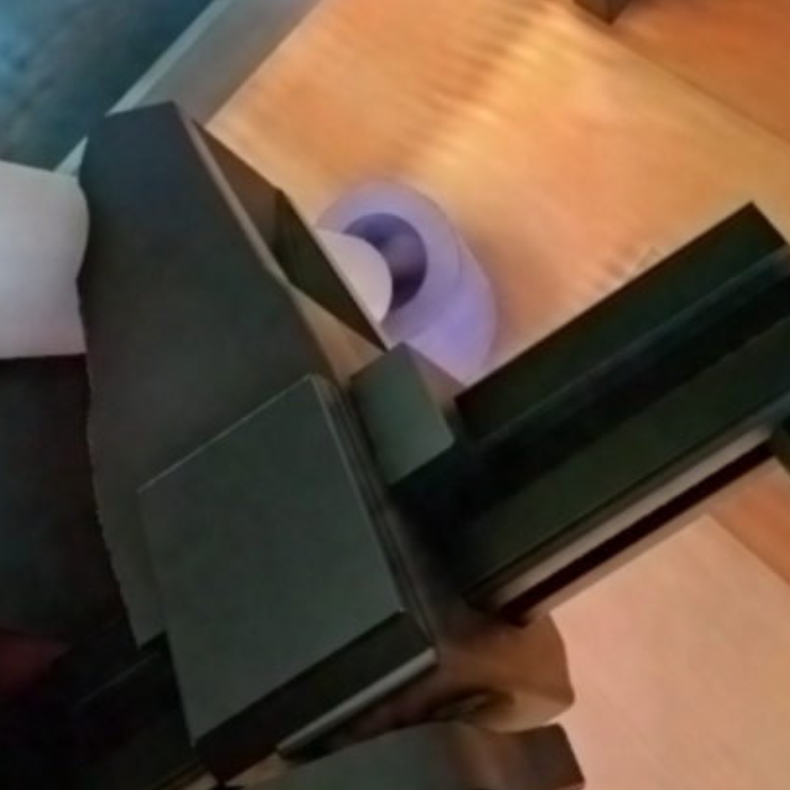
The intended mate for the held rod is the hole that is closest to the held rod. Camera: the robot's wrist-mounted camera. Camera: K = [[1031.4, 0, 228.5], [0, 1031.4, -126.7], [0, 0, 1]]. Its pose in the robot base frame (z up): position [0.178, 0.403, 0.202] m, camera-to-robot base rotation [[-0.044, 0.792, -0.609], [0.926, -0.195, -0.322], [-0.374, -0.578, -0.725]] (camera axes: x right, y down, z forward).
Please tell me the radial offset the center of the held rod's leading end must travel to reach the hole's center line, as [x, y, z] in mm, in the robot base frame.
[-4.8, 4.3, 0.0]
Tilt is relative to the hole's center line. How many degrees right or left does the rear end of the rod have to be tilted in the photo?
2.1° right.
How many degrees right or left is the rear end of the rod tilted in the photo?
2.1° left.
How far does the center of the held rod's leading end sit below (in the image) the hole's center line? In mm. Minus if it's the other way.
+4.6
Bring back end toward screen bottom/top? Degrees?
Toward screen top, 14.1°
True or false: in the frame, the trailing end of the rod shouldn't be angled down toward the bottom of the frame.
True
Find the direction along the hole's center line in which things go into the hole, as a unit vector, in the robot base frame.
[0.00, 0.00, -1.00]
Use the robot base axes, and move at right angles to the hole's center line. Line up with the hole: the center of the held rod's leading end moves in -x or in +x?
-x
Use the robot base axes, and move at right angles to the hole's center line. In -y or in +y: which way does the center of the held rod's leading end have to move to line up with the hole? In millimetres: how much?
4.3 mm +y
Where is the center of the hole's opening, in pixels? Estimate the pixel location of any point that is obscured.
(378, 261)
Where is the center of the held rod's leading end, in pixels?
(347, 285)
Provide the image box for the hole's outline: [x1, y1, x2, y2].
[331, 212, 427, 313]
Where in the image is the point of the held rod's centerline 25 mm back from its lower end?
(294, 281)
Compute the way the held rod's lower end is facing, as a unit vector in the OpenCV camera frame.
[0.40, 0.36, 0.84]
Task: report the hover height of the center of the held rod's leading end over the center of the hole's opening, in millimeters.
4.3
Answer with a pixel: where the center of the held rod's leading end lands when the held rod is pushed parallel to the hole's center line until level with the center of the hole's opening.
(354, 293)
